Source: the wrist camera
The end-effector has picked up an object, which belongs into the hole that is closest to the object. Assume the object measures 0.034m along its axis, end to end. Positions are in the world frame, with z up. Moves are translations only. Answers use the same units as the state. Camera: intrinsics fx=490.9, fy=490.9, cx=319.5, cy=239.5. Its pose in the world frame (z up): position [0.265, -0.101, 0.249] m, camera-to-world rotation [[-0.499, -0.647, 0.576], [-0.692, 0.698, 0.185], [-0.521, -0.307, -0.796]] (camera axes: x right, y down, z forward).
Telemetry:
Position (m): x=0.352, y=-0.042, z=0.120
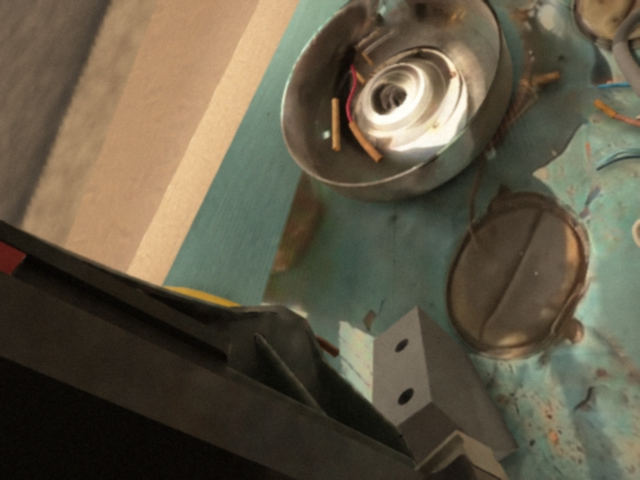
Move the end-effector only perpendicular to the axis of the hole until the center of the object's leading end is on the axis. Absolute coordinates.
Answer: x=0.349, y=-0.048, z=0.123
